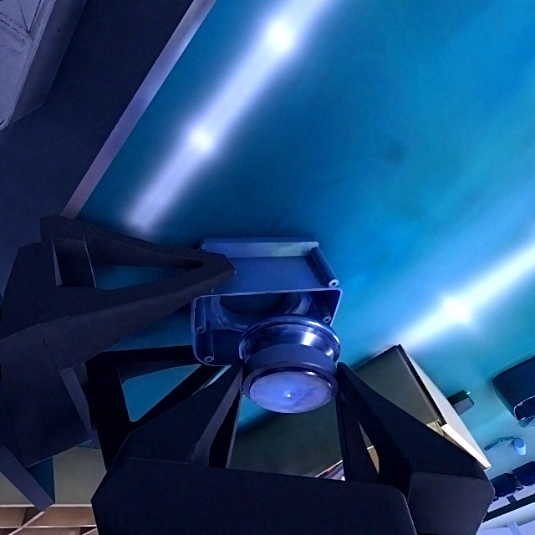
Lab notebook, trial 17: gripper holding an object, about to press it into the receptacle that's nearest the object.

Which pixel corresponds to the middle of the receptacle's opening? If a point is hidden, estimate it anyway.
(265,330)
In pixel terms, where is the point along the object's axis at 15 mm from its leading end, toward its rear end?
(289,372)
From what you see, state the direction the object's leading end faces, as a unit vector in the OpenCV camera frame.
[0.02, -0.64, 0.77]
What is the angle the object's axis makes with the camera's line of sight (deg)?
54
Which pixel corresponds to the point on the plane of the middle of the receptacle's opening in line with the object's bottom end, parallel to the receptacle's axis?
(282,327)
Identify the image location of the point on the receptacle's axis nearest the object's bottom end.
(270,349)
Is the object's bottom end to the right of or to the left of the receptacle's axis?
right
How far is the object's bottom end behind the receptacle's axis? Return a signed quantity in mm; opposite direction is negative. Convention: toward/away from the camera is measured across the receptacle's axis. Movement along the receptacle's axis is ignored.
1.9
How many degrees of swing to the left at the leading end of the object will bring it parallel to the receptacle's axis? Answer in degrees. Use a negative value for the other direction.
13
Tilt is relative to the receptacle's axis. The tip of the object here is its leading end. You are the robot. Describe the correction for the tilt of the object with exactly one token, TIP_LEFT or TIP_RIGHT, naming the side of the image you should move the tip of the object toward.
TIP_LEFT
